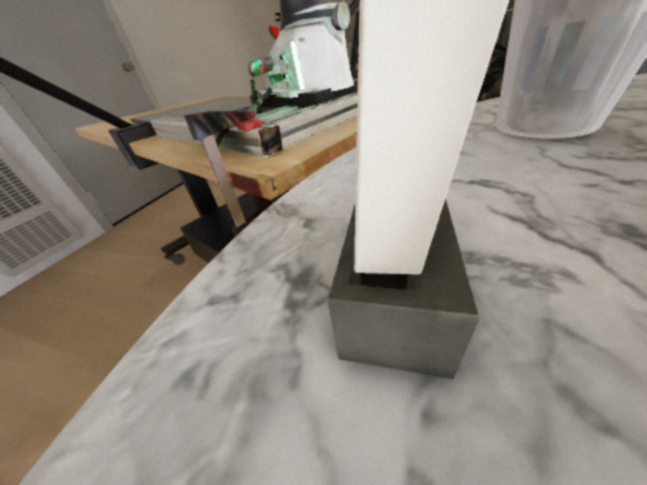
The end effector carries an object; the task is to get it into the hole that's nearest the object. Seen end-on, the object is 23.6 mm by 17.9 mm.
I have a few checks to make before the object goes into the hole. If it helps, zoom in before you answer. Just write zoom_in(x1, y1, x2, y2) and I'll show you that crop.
zoom_in(220, 10, 590, 380)
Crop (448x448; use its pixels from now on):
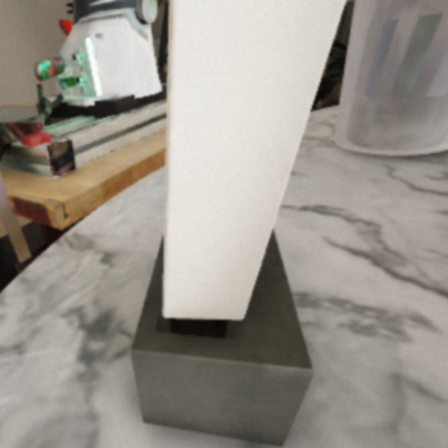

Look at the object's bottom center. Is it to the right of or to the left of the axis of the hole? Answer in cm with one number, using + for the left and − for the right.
-0.04

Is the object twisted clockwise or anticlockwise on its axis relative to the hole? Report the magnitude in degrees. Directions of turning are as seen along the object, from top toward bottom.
anticlockwise, 7°

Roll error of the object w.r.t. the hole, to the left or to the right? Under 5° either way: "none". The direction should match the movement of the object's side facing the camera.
right

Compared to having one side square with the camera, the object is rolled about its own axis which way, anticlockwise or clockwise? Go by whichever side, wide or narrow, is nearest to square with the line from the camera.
anticlockwise

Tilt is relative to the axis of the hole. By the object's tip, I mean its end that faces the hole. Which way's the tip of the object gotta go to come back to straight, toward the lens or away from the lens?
Toward

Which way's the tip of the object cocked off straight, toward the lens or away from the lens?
Away
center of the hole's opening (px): (196, 301)
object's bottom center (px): (198, 283)
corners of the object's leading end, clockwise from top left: (163, 254), (228, 254), (243, 321), (162, 319)
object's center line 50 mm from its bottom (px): (234, 27)
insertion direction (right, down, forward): [0.13, 0.78, 0.61]
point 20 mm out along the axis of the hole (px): (198, 235)
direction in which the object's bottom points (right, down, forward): [0.08, 0.71, 0.70]
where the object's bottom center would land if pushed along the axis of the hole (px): (198, 301)
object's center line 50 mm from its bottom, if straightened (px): (205, 28)
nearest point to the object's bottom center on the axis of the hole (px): (197, 283)
